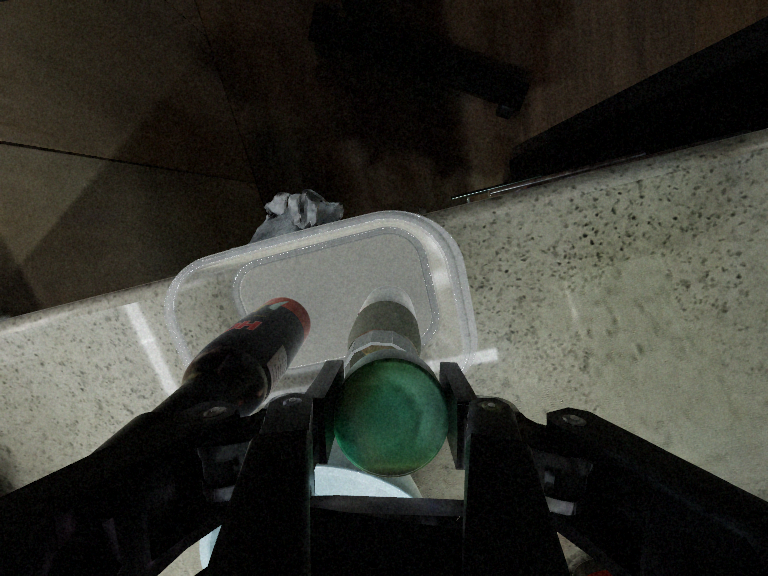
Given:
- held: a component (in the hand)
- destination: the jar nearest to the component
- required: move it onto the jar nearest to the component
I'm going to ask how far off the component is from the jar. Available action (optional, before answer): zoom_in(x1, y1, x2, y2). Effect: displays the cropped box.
zoom_in(290, 290, 480, 480)
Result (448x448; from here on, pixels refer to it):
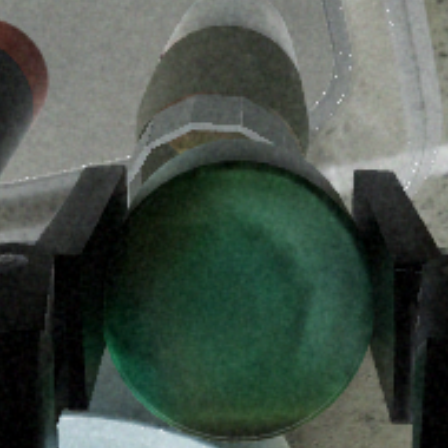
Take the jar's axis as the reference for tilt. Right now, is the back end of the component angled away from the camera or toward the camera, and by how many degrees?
Toward the camera, 15 degrees
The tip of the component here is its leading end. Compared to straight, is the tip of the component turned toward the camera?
No
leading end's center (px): x=236, y=261
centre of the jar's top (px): x=214, y=208
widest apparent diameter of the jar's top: 190 px
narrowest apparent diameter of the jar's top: 165 px
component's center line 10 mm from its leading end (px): x=235, y=285
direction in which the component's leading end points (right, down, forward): [0.03, 0.00, 1.00]
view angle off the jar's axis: 32°
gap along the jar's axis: 16.7 mm
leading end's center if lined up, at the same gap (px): x=208, y=262
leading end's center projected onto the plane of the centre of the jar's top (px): x=238, y=207
